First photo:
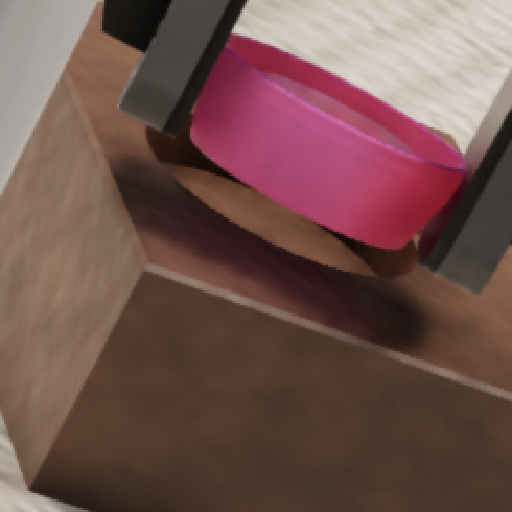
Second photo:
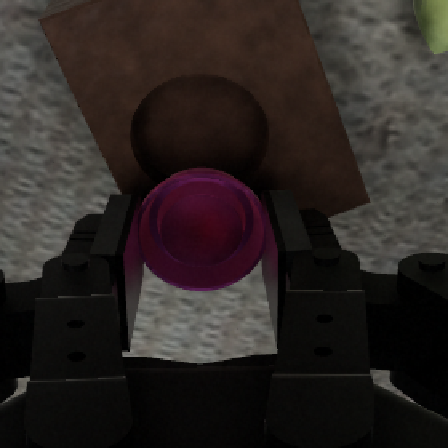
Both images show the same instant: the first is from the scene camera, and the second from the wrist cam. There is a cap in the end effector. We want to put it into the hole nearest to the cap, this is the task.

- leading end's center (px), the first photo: [296, 191]
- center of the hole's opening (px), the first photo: [282, 193]
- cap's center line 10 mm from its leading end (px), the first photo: [341, 107]
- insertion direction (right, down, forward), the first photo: [-0.46, 0.85, 0.27]
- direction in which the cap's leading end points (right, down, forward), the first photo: [-0.48, 0.87, 0.11]
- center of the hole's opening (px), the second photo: [199, 137]
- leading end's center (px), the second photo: [201, 216]
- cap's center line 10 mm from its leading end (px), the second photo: [201, 233]
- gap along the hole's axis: 7 mm
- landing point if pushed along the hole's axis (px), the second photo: [201, 201]
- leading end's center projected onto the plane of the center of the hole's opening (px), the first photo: [267, 245]
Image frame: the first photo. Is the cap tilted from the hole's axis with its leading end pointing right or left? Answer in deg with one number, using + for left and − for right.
0
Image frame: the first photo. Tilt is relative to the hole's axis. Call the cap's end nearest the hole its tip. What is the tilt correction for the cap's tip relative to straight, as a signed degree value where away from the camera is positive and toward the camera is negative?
+9°
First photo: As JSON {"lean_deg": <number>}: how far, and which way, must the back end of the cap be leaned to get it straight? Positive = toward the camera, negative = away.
{"lean_deg": 9}
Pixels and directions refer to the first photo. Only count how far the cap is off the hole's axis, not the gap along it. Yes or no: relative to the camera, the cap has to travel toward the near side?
No
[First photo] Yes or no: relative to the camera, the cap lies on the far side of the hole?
No
